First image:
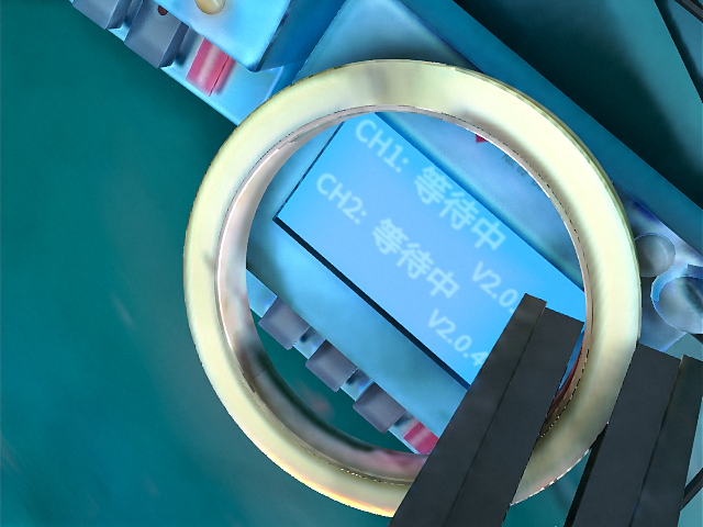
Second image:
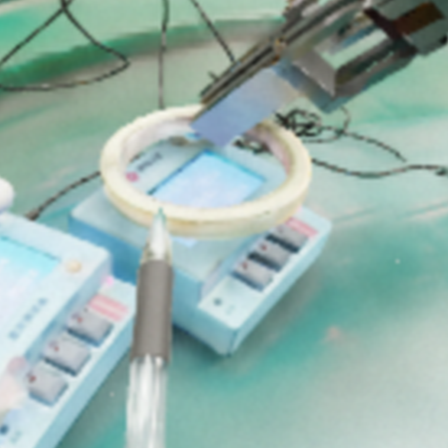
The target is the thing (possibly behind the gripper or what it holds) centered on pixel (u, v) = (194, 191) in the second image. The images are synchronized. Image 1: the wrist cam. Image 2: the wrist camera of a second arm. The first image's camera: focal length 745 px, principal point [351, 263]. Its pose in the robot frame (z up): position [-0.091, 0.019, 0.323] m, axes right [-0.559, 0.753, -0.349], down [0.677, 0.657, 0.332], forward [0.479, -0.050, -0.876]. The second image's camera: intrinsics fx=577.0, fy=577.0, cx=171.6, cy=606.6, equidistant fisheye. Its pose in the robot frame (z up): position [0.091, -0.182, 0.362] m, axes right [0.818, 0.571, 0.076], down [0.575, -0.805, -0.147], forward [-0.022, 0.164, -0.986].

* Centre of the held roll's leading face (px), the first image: [403, 290]
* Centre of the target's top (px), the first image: [436, 255]
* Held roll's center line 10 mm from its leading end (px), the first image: [389, 302]
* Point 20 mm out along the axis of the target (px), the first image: [411, 286]
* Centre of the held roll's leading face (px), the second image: [205, 174]
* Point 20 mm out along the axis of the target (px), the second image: [198, 161]
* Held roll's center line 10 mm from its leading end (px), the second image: [205, 158]
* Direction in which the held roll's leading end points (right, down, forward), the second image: [0.04, 0.15, 0.99]
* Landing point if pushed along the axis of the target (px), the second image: [201, 195]
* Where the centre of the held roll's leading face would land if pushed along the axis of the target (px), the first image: [421, 267]
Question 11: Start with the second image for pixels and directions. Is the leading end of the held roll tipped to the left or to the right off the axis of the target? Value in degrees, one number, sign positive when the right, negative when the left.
7
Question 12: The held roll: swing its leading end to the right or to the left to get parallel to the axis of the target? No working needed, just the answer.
Left
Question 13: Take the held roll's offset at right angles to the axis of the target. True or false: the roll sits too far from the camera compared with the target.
False
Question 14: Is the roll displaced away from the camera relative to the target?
No
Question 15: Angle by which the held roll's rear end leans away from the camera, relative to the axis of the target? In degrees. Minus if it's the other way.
-1
